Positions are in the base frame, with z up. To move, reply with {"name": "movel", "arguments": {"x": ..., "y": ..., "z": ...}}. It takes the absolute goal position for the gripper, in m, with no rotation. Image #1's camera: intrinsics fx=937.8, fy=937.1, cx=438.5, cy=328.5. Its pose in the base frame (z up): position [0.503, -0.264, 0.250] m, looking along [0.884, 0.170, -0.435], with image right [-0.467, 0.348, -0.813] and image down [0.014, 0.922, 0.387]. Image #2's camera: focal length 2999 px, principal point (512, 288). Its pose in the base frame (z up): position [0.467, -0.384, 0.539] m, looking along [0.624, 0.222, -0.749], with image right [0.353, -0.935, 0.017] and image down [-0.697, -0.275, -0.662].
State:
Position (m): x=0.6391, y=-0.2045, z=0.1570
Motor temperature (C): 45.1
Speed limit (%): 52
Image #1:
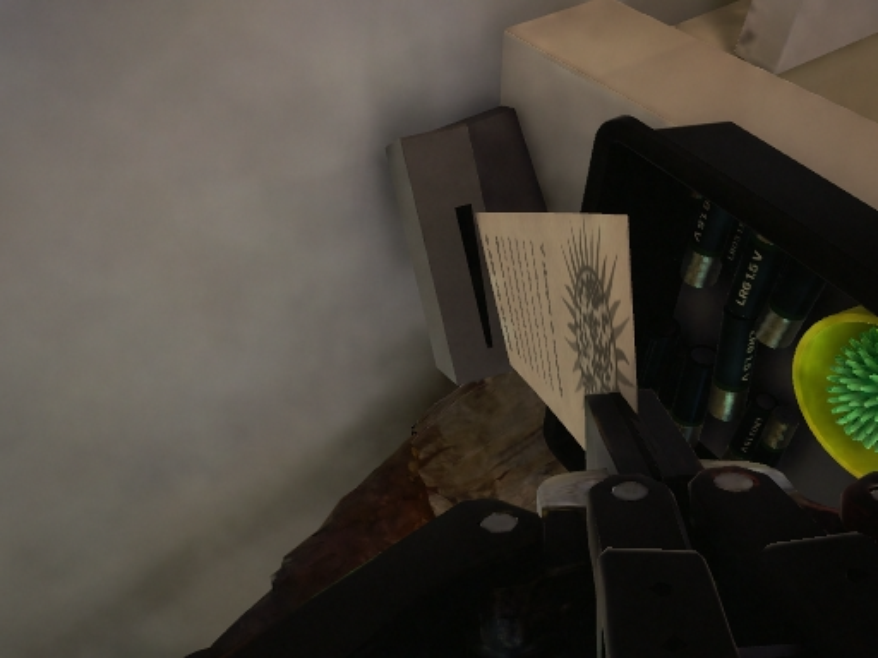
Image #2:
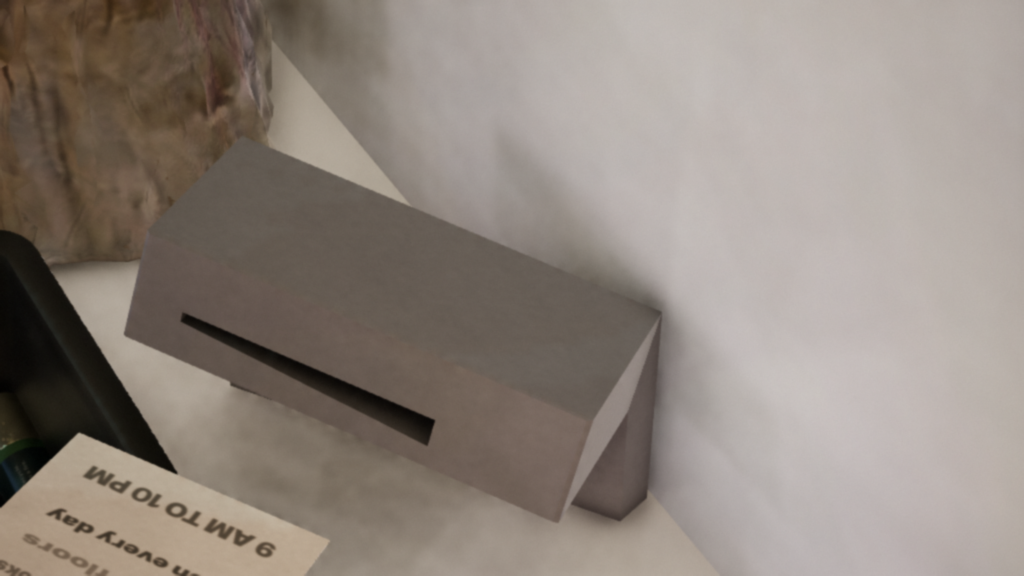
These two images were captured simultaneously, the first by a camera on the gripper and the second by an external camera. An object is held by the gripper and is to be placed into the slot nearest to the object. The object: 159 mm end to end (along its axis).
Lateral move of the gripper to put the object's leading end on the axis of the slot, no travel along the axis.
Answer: {"name": "movel", "arguments": {"x": 0.6374, "y": -0.2030, "z": 0.1522}}
